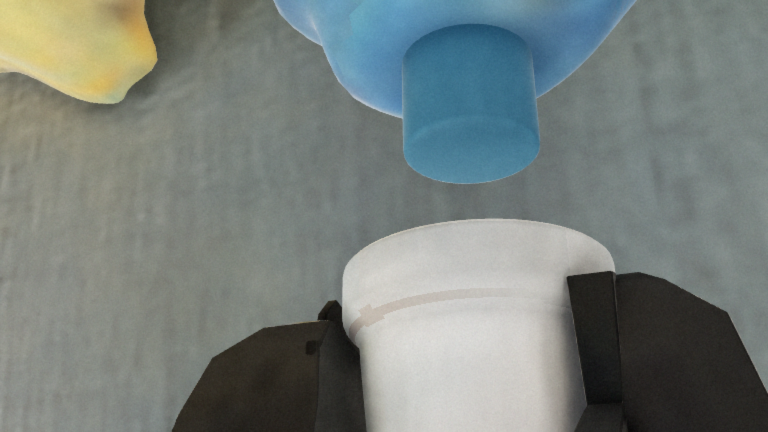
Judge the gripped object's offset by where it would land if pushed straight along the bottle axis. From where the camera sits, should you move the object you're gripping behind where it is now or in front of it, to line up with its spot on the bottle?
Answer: Behind
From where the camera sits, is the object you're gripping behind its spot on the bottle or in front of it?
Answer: In front
